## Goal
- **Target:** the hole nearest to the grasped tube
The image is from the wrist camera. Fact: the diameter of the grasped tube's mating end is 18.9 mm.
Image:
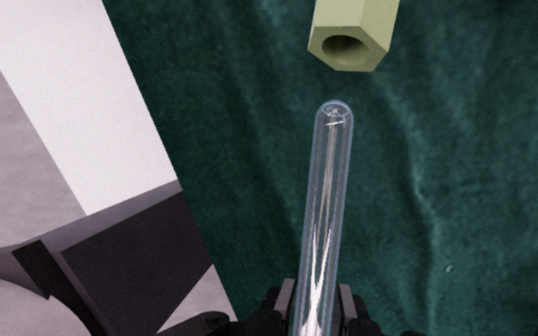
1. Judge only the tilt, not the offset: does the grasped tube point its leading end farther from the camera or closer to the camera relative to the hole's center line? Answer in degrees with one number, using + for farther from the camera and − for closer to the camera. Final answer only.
6
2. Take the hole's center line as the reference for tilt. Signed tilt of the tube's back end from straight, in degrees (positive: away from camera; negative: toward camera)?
-6°
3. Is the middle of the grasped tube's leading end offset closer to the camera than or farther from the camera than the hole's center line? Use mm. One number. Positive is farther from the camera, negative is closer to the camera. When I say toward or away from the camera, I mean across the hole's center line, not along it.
1.7
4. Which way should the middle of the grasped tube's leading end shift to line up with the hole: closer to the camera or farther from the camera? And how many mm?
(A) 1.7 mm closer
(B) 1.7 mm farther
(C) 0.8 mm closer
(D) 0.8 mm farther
A
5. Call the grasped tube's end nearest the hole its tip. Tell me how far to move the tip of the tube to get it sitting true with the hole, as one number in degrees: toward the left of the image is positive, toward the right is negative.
-5°
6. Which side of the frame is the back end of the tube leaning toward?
Right
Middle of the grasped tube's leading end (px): [336, 102]
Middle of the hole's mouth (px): [346, 51]
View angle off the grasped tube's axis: 64°
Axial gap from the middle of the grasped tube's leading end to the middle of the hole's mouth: 21.8 mm
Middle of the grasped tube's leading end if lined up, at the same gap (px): [336, 100]
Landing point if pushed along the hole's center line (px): [345, 53]
